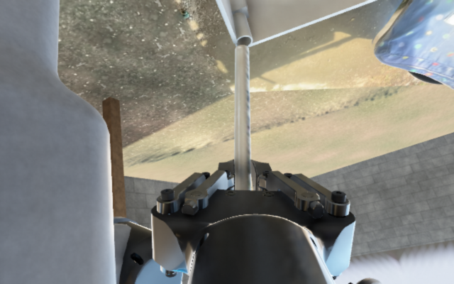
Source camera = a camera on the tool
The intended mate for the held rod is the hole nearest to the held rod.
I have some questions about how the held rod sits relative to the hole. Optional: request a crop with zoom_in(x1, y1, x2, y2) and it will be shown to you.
zoom_in(190, 10, 290, 110)
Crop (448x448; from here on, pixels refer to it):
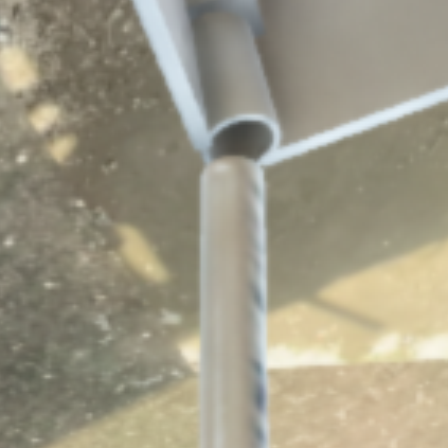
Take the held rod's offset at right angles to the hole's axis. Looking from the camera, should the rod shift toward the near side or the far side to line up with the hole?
Near side
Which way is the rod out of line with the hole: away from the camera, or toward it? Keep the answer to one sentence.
It is out of line away from the camera.
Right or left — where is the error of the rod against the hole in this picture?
Left
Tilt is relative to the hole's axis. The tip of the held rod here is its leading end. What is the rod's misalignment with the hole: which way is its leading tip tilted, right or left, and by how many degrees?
Right, 12 degrees
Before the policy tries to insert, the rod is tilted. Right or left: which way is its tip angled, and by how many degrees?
Right, 12 degrees
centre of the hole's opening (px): [240, 144]
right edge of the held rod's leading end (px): [263, 171]
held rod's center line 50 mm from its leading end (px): [233, 368]
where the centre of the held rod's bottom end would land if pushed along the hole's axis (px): [229, 164]
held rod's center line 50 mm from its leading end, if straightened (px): [283, 363]
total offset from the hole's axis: 6.4 mm
